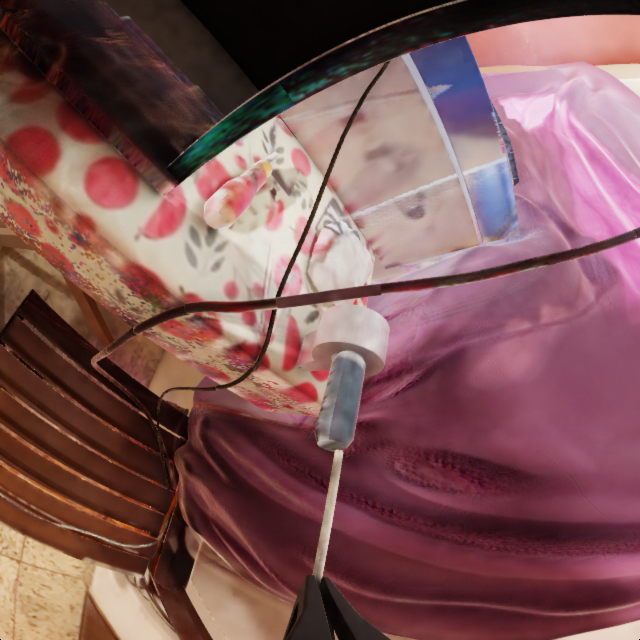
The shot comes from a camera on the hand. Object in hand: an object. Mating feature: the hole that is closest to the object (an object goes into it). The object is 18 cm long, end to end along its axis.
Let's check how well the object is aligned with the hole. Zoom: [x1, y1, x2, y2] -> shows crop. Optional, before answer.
[270, 300, 440, 470]
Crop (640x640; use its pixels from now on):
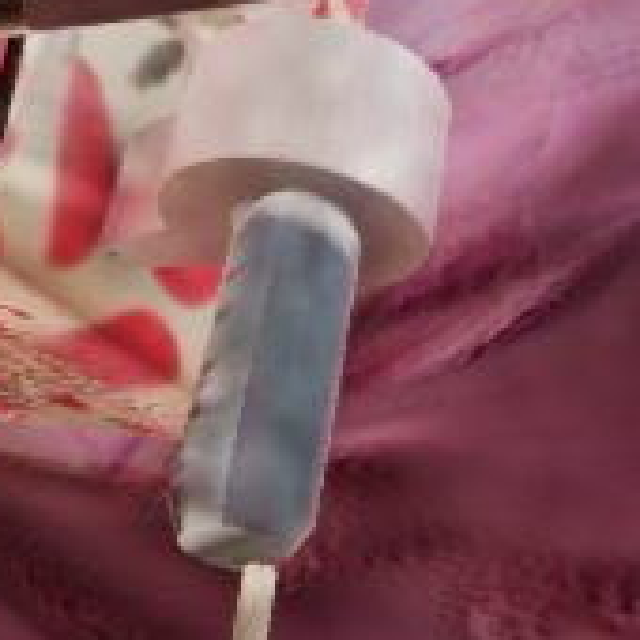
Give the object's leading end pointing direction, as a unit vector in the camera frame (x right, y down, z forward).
[0.19, -0.68, 0.71]
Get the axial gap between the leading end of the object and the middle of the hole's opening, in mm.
2.9
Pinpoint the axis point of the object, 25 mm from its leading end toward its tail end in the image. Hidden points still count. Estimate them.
(280, 337)
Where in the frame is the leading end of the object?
(301, 220)
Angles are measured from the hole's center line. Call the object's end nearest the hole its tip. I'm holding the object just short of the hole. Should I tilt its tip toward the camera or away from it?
Toward the camera.
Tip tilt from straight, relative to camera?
12.3° away from the camera.
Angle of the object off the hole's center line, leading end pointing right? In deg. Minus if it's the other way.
-2.1
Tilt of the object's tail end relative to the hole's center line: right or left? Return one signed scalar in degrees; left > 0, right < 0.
-2.1
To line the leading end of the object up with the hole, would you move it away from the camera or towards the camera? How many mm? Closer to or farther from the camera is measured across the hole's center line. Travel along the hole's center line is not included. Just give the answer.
10.7 mm away
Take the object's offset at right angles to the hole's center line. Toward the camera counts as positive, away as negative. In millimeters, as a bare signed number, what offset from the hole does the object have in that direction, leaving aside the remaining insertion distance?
10.7
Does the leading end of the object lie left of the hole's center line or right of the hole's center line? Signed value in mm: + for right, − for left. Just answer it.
1.5
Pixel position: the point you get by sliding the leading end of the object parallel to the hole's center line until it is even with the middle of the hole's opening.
(304, 206)
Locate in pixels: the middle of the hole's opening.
(290, 230)
